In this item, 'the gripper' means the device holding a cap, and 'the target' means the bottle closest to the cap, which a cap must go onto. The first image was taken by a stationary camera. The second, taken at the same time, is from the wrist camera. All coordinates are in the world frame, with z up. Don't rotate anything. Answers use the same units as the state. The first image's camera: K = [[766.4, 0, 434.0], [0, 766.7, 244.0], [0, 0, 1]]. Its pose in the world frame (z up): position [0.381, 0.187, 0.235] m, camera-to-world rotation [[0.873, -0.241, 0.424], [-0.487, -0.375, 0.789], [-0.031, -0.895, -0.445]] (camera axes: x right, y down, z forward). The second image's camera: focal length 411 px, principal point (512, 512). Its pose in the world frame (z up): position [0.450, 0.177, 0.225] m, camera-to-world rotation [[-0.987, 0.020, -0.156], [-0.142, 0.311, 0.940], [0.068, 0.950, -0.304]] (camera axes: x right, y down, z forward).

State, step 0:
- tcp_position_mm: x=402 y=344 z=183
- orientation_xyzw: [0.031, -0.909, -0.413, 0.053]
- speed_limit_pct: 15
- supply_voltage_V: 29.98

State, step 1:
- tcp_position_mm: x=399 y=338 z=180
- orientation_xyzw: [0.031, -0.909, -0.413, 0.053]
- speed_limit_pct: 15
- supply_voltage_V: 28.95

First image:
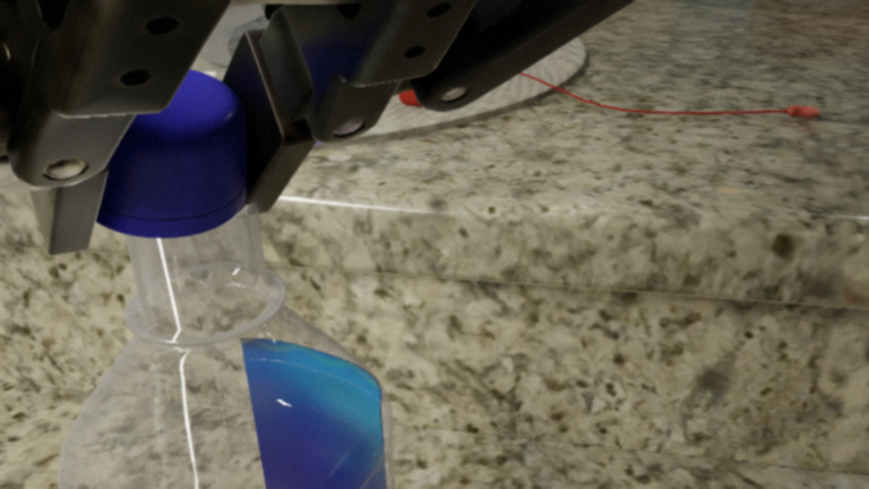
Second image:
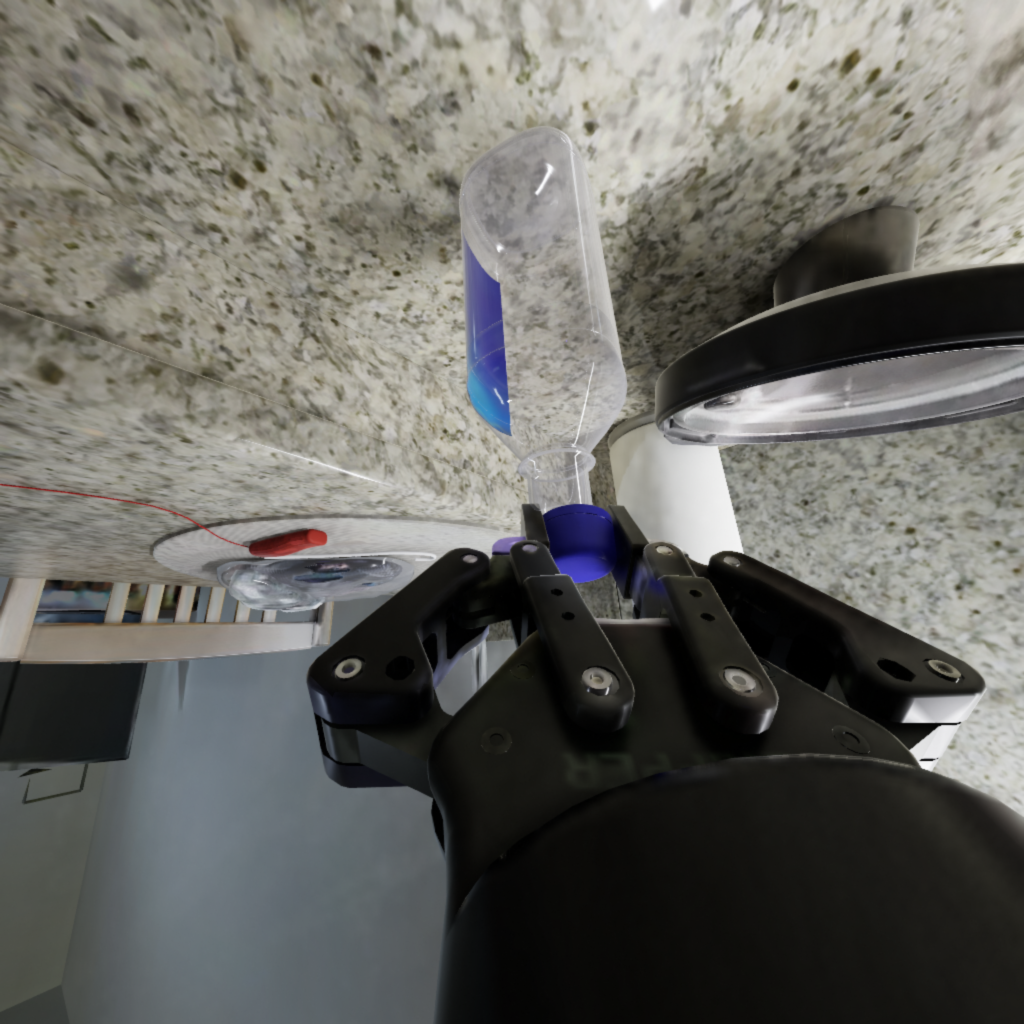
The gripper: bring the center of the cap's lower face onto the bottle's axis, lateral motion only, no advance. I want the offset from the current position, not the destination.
x=4 y=1 z=0
